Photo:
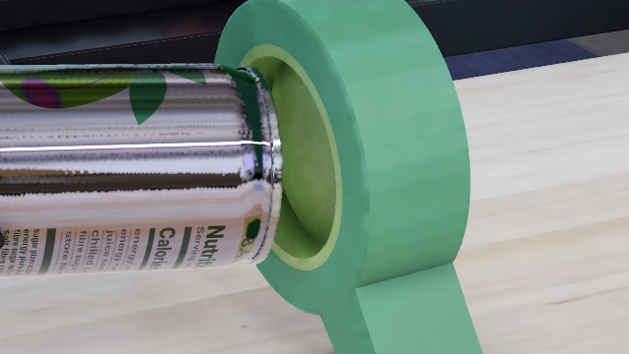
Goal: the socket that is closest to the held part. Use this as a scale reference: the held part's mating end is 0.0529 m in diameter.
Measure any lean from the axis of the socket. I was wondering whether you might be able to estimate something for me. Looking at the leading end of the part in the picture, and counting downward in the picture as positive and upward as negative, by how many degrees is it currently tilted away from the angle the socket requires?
+11°
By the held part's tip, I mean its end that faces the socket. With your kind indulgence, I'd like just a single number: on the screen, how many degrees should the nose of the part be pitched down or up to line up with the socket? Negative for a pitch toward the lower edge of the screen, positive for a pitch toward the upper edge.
+11°
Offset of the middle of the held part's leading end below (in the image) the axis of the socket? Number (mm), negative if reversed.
0.1
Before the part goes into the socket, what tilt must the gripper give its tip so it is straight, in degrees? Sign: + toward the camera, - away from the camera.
-9°
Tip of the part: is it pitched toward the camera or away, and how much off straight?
Toward, 9°
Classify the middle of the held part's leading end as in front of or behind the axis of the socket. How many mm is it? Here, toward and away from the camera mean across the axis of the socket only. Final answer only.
Behind, 0.4 mm
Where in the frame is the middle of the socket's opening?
(283,157)
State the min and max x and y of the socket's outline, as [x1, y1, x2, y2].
[235, 56, 336, 258]
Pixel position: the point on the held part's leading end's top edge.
(249,66)
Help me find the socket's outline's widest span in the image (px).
207 px
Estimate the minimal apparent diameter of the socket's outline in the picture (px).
92 px
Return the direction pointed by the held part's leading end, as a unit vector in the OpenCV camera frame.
[0.95, -0.03, 0.32]
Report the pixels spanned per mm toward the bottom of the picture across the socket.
3.8
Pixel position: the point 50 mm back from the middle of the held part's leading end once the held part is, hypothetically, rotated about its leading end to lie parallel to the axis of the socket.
(76,204)
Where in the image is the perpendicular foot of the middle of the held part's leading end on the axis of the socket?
(254,164)
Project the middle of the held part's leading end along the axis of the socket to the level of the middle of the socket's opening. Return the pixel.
(282,158)
